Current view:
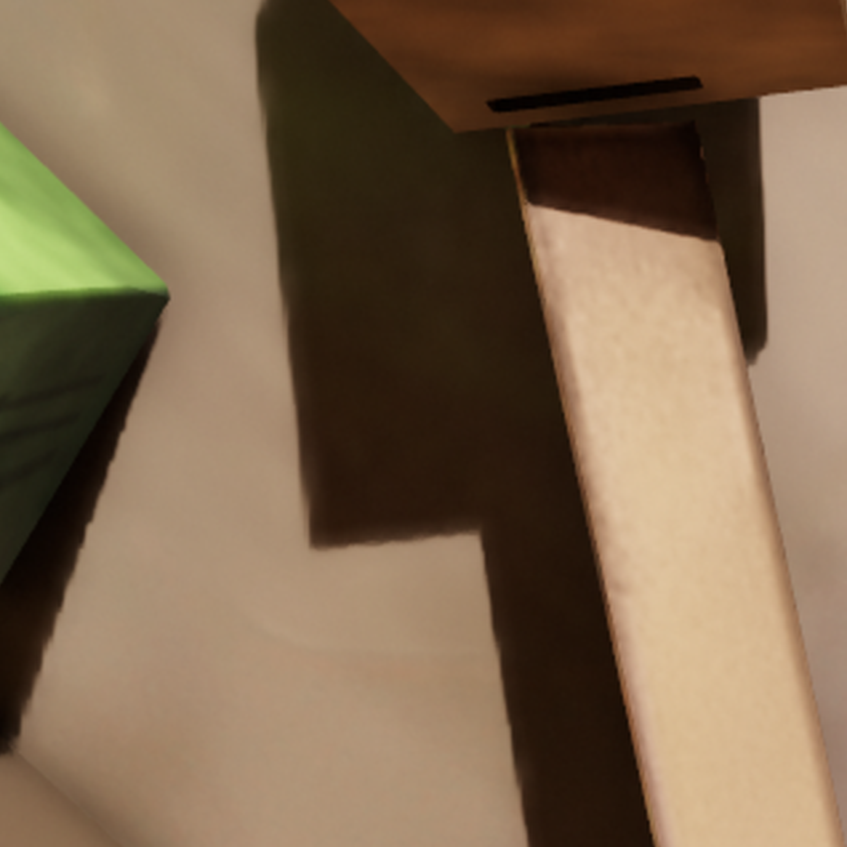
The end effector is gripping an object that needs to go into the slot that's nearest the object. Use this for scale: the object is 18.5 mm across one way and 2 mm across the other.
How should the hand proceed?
Tilt the object's back end 5° left, pivoting on its leading end. Roll it 29° counterclockwise, as seen from its back end. Then push it straight in.
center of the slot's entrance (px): (595, 94)
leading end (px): (602, 126)
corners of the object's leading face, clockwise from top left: (510, 126), (696, 120), (690, 127), (504, 133)
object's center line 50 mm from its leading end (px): (709, 642)
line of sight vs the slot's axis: 71°
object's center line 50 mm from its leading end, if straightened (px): (665, 649)
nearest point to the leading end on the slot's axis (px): (598, 127)
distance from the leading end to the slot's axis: 0.4 mm
